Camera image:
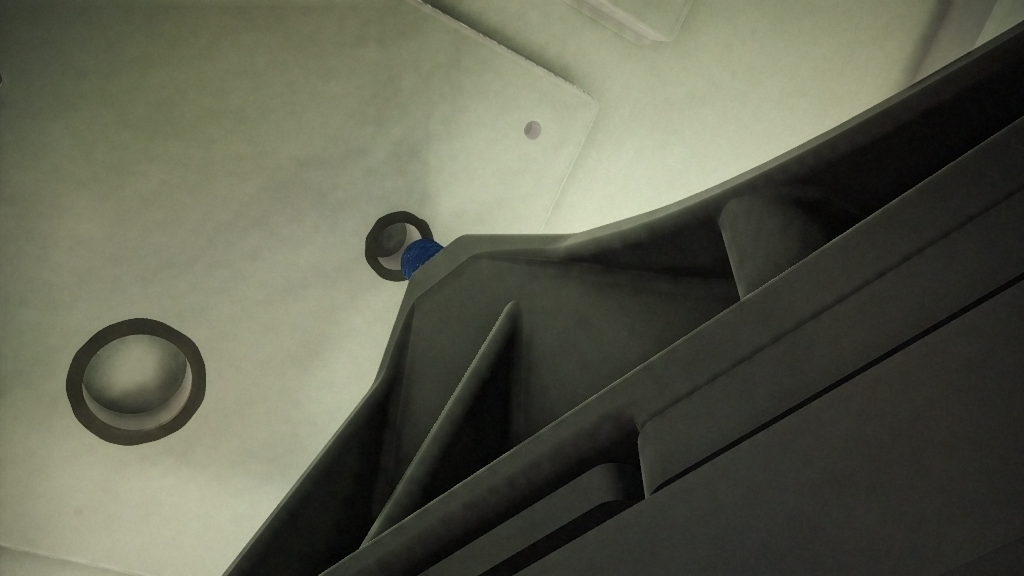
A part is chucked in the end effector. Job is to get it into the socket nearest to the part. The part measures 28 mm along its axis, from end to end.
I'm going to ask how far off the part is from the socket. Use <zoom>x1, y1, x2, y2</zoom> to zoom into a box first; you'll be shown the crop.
<zoom>350, 190, 480, 320</zoom>
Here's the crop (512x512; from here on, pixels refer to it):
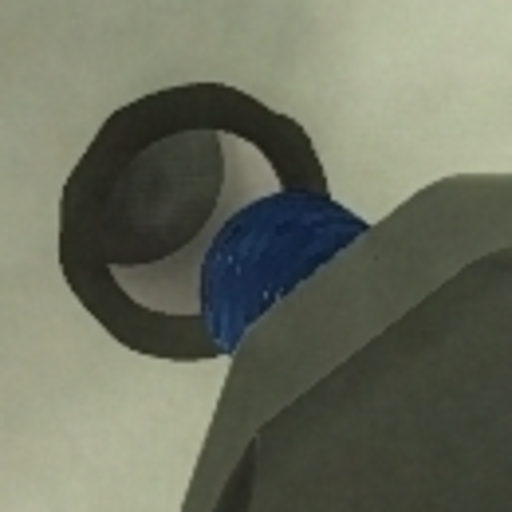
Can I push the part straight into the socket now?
Not yet. Move the part 2 mm left and 1 mm up in the image. Then guide it straight in.
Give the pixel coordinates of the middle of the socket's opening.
[197, 225]
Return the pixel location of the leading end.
[284, 279]
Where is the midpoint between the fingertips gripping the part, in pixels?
[489, 356]
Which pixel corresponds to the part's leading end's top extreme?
[281, 186]
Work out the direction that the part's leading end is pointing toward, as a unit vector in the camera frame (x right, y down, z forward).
[-0.39, -0.27, 0.88]
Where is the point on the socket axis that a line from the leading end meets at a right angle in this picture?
[233, 254]
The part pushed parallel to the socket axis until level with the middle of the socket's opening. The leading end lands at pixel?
[247, 250]
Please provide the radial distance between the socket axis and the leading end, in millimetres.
3
